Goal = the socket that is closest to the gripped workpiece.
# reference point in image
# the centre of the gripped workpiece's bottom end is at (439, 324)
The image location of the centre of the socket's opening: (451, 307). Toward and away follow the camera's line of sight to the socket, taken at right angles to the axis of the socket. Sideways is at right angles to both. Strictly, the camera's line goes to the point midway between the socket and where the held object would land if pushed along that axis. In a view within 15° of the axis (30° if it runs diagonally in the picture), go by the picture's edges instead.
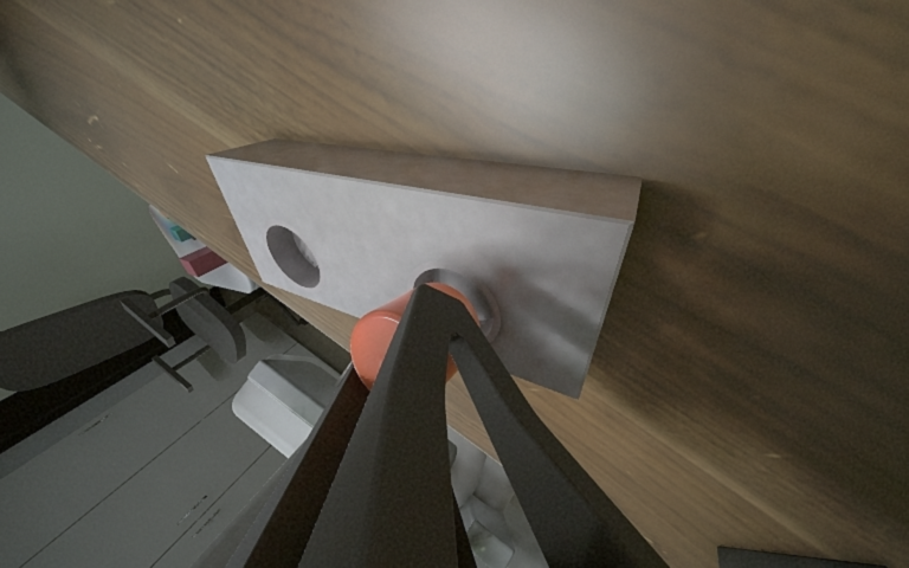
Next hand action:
Tilt the gripped workpiece's tail end 8° to the right and 15° away from the viewer, pivoting on its leading end. Shift the gripped workpiece 1.7 mm away from the viewer. Then guide it straight in.
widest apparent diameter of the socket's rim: 91 px
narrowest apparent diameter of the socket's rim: 61 px
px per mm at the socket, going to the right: 3.0
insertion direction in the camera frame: [0.46, -0.53, 0.71]
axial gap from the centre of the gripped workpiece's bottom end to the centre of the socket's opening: 10.0 mm
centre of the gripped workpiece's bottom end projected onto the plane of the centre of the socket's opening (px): (454, 306)
